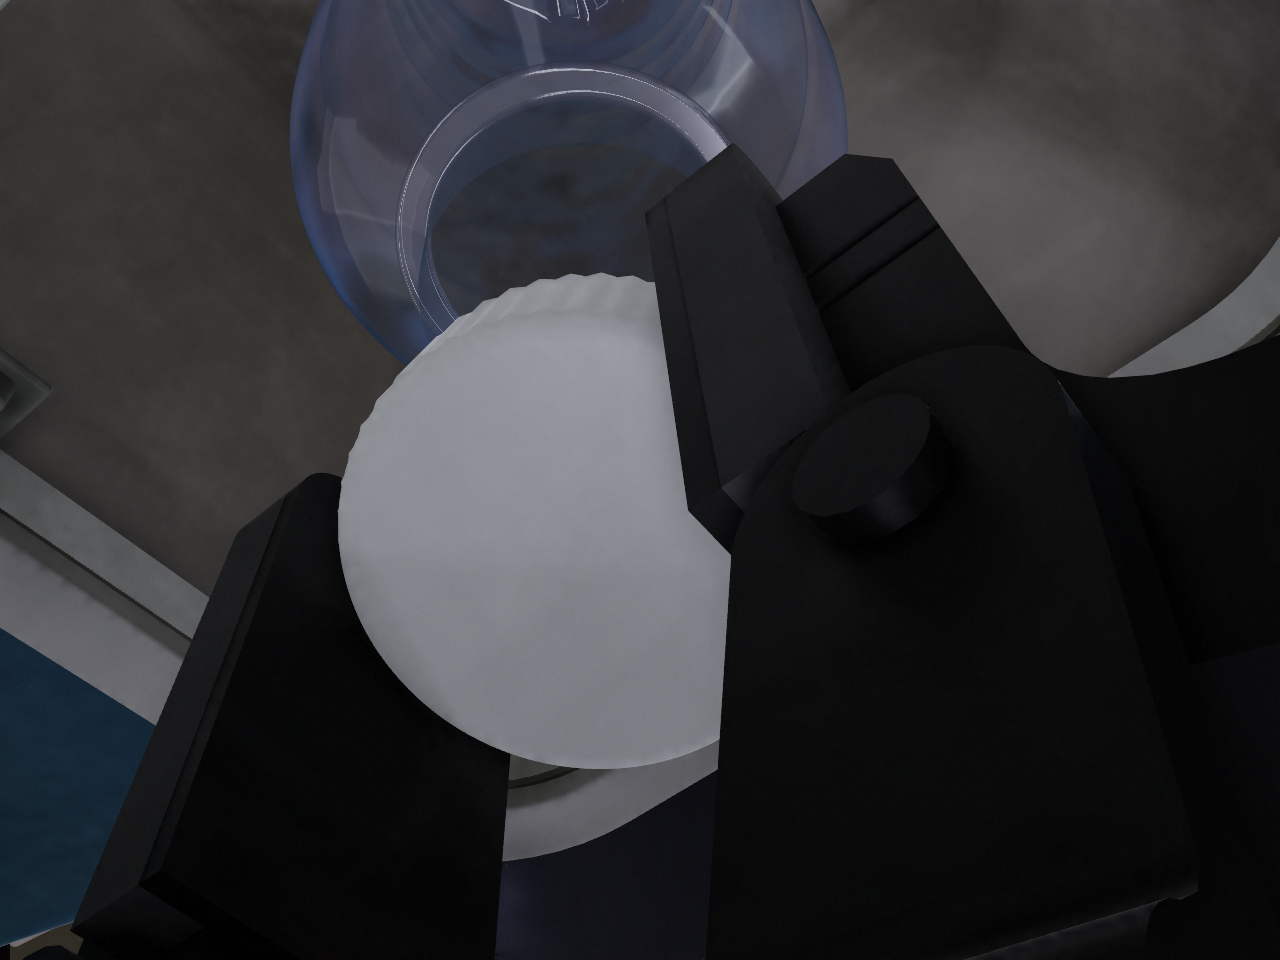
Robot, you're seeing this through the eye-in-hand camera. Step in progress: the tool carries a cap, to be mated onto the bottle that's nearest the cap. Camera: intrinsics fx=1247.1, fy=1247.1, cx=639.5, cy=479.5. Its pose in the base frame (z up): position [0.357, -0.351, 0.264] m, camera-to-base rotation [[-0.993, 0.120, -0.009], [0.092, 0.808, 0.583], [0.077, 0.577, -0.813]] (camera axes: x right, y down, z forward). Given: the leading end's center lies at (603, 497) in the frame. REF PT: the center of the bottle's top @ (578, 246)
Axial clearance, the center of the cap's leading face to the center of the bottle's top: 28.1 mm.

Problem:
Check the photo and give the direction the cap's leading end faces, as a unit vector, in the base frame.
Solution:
[-0.17, 0.27, -0.95]
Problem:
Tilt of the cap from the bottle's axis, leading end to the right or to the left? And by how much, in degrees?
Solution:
10° right
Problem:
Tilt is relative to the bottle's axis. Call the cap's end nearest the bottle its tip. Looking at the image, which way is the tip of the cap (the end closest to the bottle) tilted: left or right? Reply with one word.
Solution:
right
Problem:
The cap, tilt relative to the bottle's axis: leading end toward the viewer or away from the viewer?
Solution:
away
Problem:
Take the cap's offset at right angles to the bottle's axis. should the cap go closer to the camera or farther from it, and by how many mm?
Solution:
closer to the camera, 6.0 mm
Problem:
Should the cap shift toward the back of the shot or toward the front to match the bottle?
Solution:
Toward the front
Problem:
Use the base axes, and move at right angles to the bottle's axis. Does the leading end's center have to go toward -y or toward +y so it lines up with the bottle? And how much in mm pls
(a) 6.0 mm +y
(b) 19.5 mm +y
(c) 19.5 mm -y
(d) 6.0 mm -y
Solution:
d
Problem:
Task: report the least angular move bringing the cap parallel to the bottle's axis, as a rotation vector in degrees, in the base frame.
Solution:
[-16, -10, 0]
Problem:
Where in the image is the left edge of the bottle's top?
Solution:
(395, 261)
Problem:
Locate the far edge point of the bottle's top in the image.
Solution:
(592, 401)
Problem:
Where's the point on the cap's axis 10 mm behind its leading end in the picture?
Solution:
(579, 556)
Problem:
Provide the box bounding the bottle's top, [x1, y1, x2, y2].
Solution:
[393, 62, 758, 401]
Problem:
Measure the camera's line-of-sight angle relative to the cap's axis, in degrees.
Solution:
23
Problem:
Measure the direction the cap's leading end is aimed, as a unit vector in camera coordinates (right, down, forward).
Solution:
[0.12, -0.35, 0.93]
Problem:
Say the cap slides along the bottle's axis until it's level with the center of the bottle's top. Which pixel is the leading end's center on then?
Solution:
(586, 309)
